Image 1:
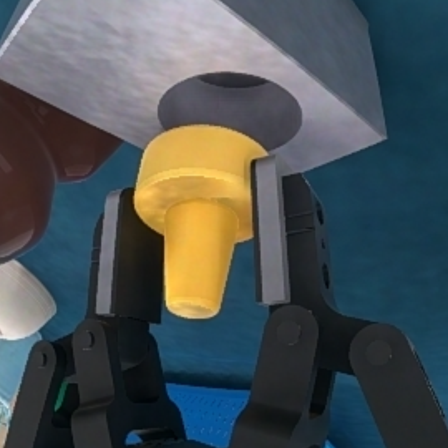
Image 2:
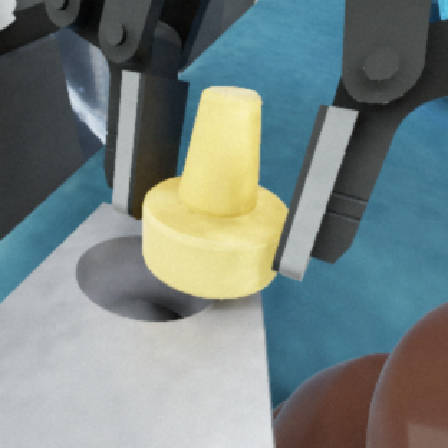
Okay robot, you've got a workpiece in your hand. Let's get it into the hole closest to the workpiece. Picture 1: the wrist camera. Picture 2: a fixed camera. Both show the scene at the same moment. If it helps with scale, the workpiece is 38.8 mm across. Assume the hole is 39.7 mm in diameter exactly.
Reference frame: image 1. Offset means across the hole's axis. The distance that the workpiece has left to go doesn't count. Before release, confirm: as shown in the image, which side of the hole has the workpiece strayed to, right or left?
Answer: Left
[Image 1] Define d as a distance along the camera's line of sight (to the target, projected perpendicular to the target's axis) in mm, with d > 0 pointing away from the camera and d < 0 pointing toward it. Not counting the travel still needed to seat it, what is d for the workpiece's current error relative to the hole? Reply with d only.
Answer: 16.2
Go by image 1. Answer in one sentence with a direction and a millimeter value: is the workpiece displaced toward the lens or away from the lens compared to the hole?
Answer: It is displaced 16.2 mm away from the lens.
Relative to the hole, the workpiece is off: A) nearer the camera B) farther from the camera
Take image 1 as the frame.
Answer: B
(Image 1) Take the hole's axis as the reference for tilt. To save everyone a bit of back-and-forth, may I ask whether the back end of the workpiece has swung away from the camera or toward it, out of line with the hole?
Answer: Toward
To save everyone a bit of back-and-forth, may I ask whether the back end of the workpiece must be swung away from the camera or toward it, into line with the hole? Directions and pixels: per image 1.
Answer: Away
